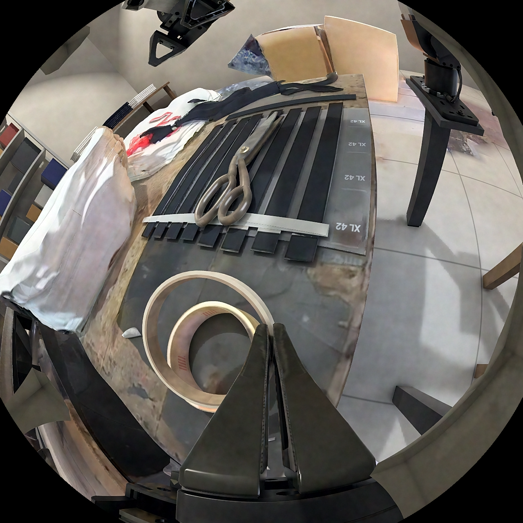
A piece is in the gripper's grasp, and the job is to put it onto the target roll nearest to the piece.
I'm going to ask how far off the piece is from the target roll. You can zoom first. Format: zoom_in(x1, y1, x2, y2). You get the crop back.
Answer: zoom_in(80, 203, 400, 523)
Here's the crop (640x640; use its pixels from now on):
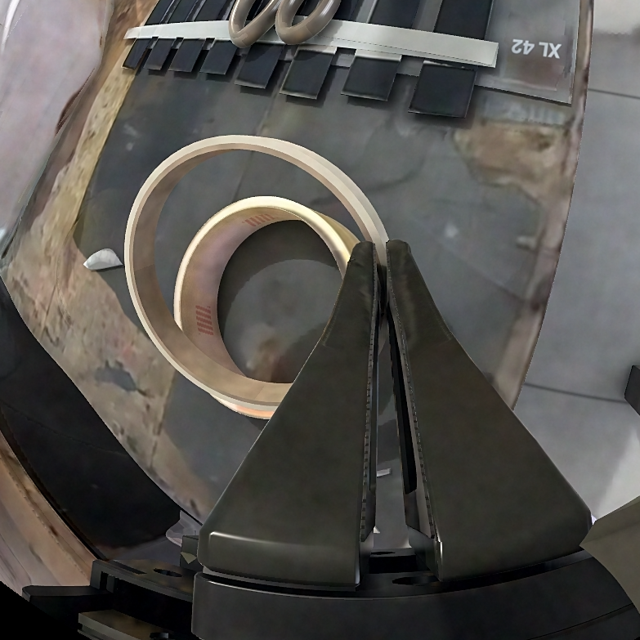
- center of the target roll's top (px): [250, 307]
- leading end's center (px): [255, 275]
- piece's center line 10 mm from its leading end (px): [242, 284]
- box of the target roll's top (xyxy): [172, 195, 359, 417]
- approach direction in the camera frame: [0.39, 0.41, 0.83]
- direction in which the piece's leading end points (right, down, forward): [0.14, 0.08, 0.99]
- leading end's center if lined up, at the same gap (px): [205, 304]
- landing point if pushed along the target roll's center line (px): [298, 281]

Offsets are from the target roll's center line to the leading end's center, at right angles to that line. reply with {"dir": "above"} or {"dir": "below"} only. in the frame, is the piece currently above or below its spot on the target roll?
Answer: {"dir": "above"}

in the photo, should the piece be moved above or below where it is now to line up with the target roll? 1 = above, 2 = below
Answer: 2

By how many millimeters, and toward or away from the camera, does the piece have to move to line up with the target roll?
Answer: 21.0 mm away from the camera.

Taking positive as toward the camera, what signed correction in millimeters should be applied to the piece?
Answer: -21.0 mm

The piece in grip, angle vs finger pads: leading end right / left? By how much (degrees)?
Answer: right, 7.2 degrees

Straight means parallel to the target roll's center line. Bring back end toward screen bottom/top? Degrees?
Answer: Toward screen top, 20.7°

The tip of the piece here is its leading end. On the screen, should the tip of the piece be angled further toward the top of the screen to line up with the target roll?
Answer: No

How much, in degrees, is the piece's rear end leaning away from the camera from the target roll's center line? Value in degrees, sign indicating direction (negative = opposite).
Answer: -14.3

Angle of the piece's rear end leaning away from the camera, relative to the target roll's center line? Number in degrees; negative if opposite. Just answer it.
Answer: -14.3
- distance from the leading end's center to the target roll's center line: 23.9 mm
